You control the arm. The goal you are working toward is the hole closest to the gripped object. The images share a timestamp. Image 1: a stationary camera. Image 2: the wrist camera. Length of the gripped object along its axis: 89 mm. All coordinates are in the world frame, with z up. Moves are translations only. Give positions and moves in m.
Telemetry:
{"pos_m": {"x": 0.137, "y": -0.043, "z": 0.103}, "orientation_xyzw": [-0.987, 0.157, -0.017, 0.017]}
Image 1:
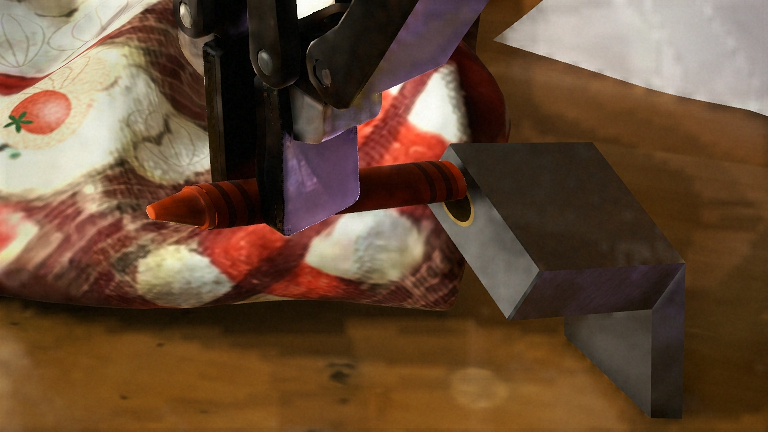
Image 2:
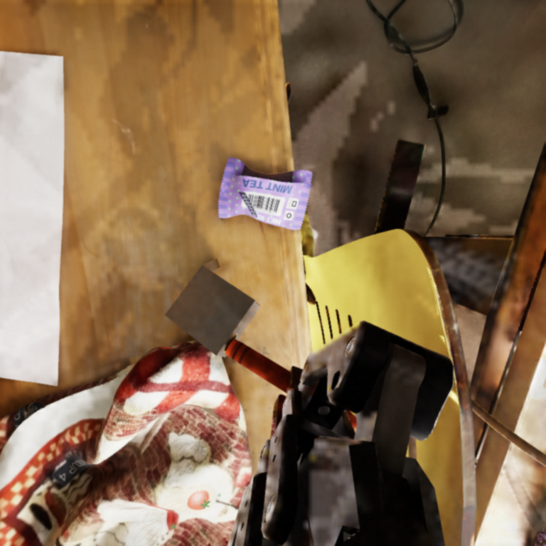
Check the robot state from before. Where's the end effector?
{"x": 0.137, "y": -0.043, "z": 0.103}
